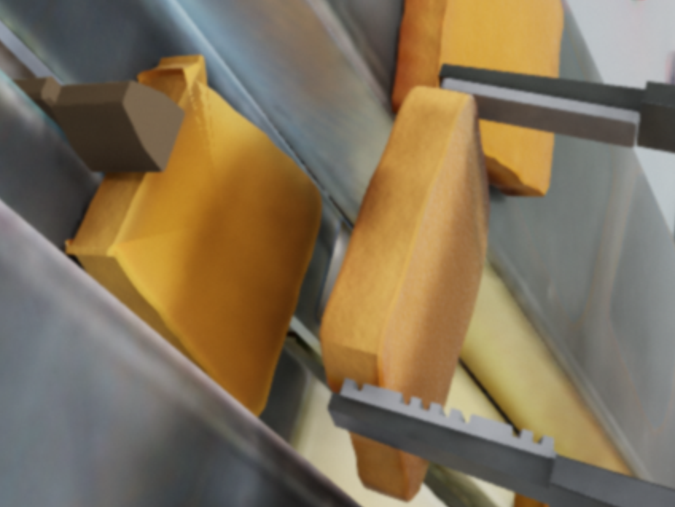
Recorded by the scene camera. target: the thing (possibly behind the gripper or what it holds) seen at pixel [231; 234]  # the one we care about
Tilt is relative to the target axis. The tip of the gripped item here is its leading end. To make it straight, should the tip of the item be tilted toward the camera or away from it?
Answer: The tip should be tilted 12.7° away from the camera.
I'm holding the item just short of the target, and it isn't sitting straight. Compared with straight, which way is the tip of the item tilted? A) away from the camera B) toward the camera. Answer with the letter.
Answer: B
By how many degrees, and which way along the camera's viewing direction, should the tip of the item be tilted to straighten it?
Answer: 12.7° away from the camera
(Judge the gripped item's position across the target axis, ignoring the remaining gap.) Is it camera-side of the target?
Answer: No.
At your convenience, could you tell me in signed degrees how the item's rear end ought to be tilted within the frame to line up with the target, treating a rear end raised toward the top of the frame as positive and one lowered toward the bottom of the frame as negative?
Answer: +10.8°
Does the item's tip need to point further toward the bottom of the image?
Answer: Yes
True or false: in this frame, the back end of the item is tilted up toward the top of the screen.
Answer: False
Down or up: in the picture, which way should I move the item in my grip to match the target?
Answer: up
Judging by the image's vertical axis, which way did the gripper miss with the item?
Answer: Down
